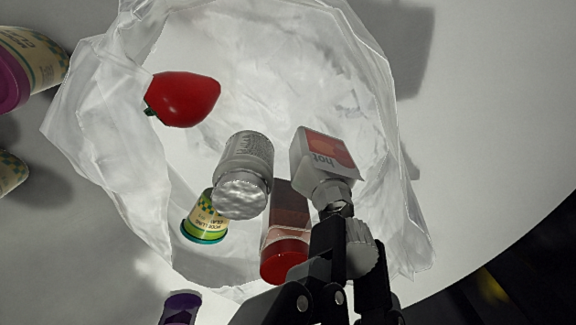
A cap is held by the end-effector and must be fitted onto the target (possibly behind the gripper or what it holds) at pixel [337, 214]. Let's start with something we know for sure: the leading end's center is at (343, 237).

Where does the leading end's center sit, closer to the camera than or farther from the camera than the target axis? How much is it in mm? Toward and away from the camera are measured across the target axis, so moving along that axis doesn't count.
closer, 5 mm

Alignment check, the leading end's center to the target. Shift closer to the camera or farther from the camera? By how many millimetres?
farther, 5 mm

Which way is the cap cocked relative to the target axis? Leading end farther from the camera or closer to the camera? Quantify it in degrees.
farther, 2°
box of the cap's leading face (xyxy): [316, 216, 369, 256]
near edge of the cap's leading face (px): (338, 218)
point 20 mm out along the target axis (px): (343, 235)
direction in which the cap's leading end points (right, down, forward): [-0.24, -0.50, 0.83]
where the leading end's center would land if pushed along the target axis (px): (335, 209)
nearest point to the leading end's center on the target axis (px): (345, 243)
